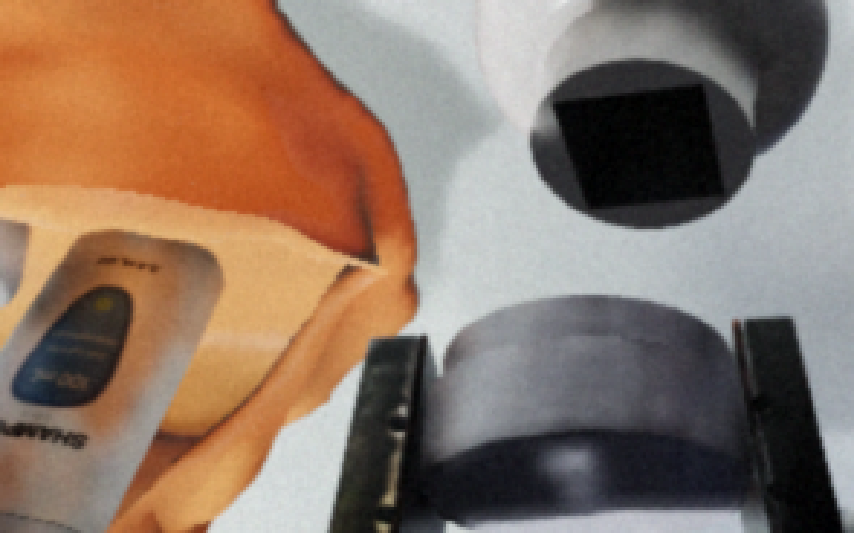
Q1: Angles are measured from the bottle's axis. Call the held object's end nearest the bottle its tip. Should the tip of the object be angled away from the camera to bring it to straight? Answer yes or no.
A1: yes
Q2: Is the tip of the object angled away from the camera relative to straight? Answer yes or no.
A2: no
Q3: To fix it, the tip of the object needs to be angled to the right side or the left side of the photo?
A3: It needs to be angled to the right side.
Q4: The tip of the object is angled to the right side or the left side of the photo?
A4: It is angled to the left side.
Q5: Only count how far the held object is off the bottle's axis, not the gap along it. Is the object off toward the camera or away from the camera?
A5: away from the camera
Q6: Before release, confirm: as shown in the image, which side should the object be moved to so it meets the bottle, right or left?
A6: Right
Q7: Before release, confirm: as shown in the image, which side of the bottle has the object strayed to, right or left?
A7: Left
